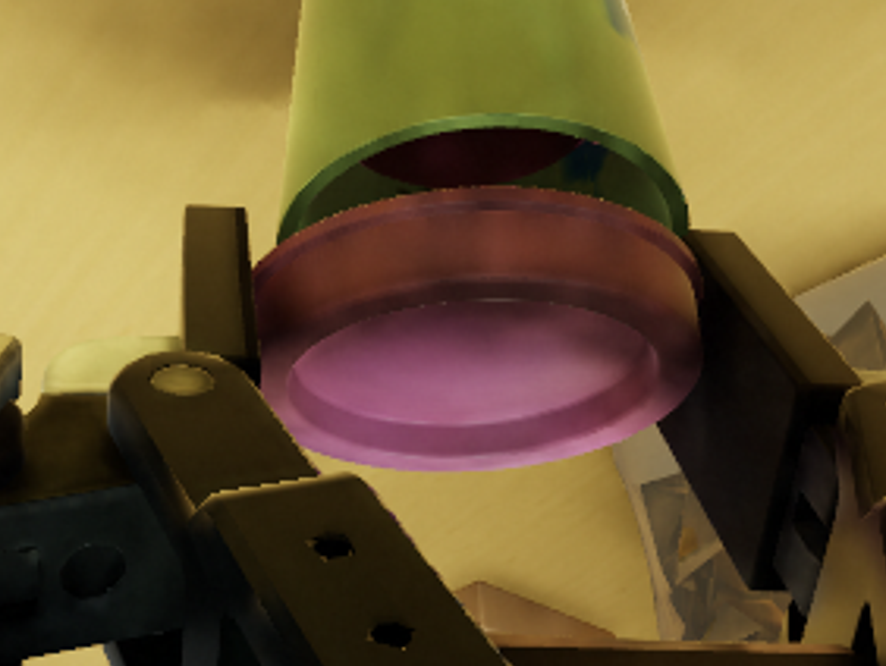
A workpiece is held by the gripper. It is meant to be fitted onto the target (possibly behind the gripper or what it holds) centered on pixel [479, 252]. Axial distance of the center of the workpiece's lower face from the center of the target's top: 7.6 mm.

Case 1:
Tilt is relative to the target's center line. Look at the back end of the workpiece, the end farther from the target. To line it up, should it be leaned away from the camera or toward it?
Toward it
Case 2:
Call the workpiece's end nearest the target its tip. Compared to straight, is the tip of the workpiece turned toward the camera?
Yes
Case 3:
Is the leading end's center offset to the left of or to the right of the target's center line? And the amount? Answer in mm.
left, 2.2 mm
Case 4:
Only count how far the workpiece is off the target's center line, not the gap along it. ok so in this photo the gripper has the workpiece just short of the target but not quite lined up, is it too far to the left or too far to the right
too far to the left
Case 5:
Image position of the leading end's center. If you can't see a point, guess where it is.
x=463, y=309
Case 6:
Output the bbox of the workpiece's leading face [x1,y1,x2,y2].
[234, 185, 701, 404]
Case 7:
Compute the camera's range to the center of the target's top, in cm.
16.9 cm
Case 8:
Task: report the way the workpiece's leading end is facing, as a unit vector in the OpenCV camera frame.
[0.00, -0.87, 0.50]
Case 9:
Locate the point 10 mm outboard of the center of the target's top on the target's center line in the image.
x=486, y=327
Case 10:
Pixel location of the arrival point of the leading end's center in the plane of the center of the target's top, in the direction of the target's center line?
x=459, y=252
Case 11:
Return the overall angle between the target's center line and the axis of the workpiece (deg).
7°
